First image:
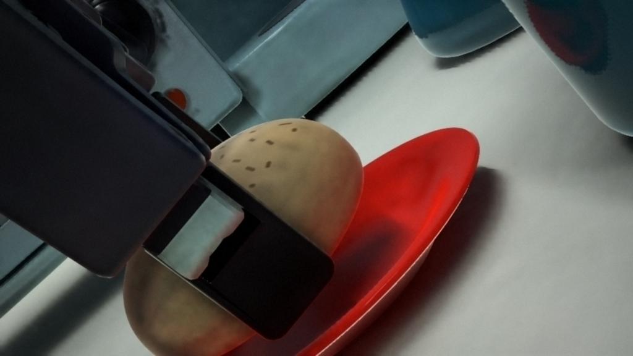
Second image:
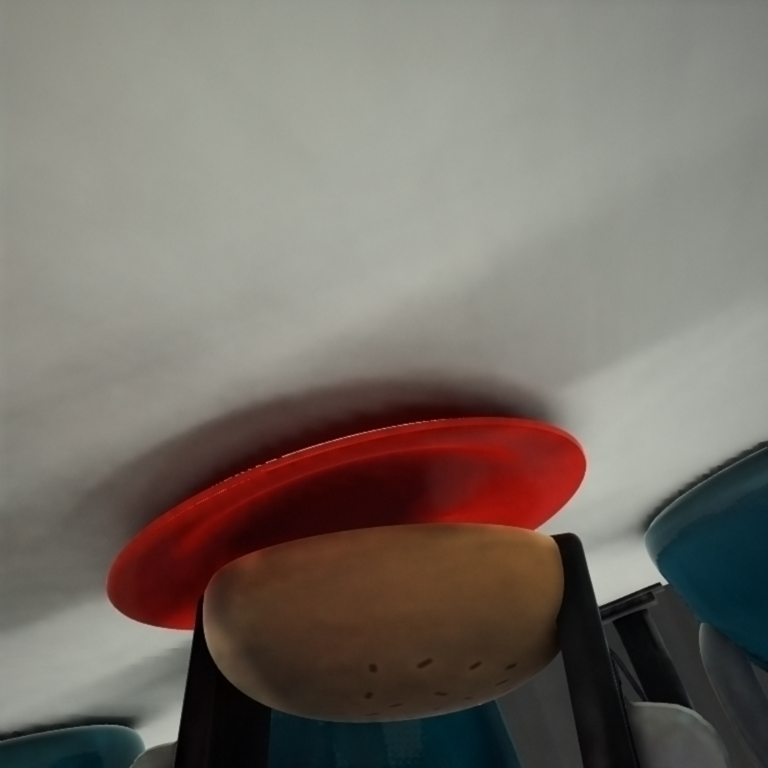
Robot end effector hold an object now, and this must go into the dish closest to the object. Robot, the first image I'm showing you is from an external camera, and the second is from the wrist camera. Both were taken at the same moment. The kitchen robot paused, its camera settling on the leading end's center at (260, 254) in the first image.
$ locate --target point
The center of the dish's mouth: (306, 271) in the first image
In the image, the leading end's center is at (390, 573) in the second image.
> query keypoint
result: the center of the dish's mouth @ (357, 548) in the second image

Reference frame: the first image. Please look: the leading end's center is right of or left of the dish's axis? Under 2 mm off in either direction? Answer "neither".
Left
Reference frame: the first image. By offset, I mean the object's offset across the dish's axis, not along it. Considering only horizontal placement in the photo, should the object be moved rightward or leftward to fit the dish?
It should be moved rightward.
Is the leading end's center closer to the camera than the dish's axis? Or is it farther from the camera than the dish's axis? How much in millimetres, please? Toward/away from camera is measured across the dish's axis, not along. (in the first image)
Farther, 7.3 mm
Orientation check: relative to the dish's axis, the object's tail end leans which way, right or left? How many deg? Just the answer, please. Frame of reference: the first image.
Left, 4°
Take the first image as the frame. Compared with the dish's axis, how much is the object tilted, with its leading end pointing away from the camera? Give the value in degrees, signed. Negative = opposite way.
+11
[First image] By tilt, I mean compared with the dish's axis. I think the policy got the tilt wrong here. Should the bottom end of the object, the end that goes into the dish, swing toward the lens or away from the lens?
toward
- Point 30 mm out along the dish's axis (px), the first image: (223, 177)
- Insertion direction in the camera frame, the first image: [0.64, 0.74, 0.19]
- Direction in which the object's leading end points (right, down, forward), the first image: [0.65, 0.66, 0.38]
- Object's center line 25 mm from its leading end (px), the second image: (402, 719)
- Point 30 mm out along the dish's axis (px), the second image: (398, 701)
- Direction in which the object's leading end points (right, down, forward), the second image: [-0.08, -0.85, 0.52]
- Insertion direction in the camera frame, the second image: [-0.28, -0.81, 0.51]
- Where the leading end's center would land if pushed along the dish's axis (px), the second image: (377, 530)
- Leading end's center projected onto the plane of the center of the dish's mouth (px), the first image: (284, 281)
